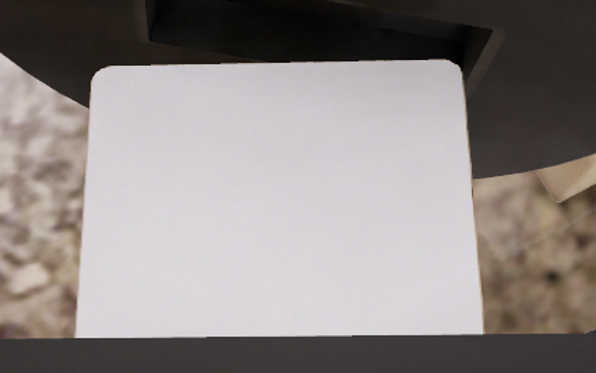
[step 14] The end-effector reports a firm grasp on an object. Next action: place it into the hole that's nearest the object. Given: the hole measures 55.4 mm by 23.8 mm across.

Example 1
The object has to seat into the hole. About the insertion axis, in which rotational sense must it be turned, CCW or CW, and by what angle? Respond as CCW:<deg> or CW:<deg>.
CW:5
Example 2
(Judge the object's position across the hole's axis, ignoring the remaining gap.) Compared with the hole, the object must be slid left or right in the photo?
Right
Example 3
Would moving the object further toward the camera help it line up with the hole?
No
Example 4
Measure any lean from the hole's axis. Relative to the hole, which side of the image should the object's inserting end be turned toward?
Right
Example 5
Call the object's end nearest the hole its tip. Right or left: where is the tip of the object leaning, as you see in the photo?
left
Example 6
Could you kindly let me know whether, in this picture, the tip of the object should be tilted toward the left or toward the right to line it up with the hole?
The tip should be tilted toward the right.
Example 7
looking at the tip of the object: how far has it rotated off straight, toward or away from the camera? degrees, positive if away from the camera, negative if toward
+7°
